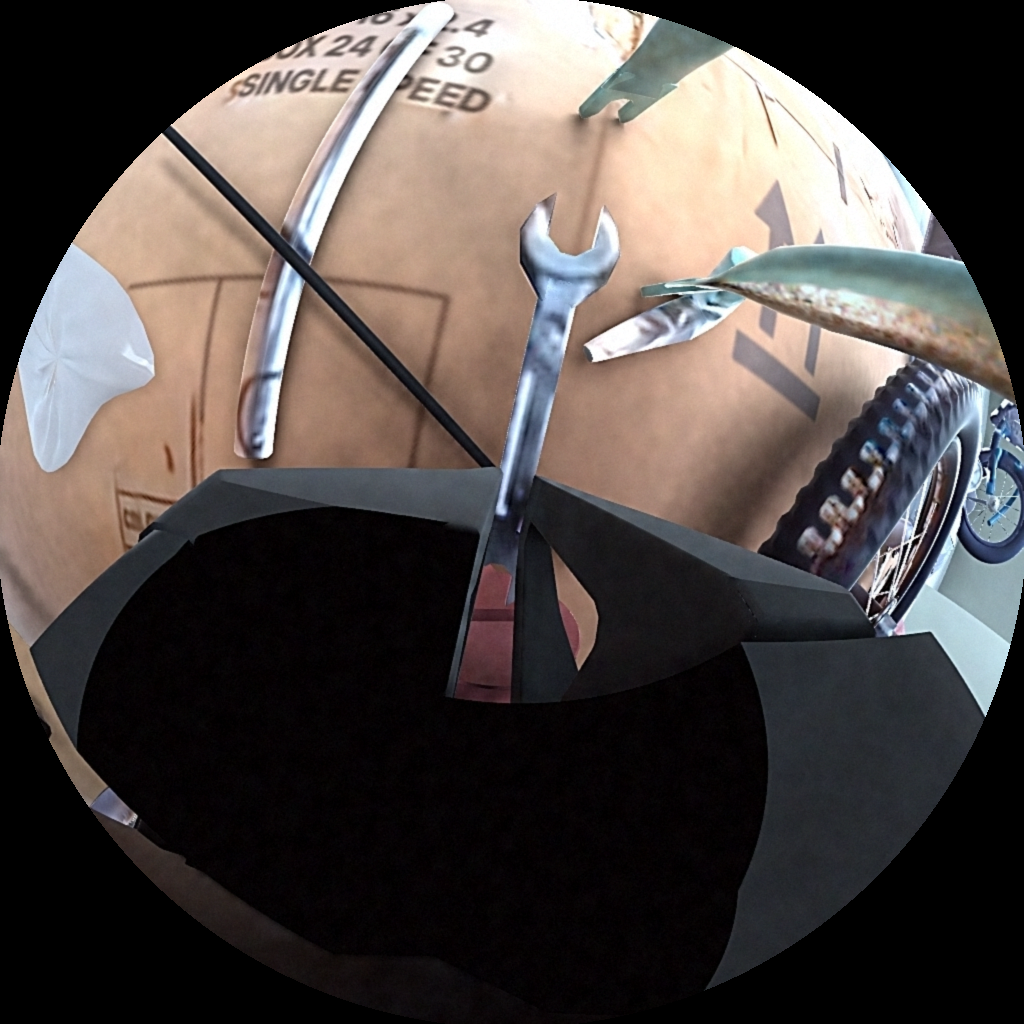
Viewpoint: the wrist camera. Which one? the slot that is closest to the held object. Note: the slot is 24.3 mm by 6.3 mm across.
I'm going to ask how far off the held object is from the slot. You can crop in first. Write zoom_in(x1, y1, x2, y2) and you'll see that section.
zoom_in(340, 350, 710, 720)
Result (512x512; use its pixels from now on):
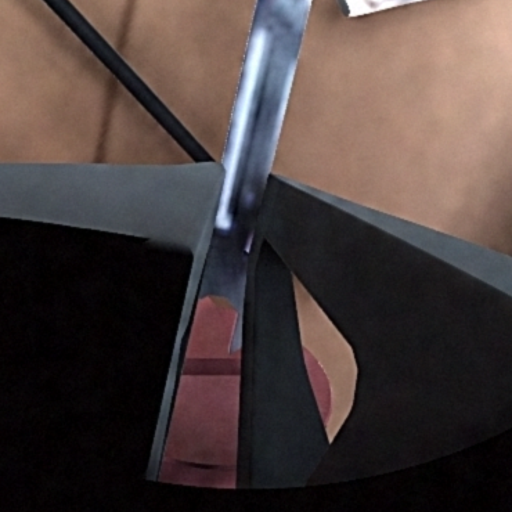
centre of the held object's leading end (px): [205, 347]
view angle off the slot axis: 54°
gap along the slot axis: 2.9 mm
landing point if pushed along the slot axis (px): [203, 357]
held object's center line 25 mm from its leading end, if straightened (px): [225, 244]

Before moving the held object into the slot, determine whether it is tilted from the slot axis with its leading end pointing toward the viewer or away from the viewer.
away

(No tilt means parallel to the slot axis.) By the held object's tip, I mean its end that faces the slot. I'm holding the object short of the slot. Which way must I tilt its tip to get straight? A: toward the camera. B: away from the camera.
A

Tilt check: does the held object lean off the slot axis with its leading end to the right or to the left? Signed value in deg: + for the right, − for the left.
-1

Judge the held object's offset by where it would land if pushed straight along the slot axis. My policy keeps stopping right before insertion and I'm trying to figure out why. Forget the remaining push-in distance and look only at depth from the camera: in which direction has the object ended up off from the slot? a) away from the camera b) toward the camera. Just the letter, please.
a

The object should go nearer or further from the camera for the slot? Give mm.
Nearer, 3.4 mm.

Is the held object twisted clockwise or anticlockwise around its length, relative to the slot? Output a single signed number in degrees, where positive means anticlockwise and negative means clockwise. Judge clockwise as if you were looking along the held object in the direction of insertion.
-13
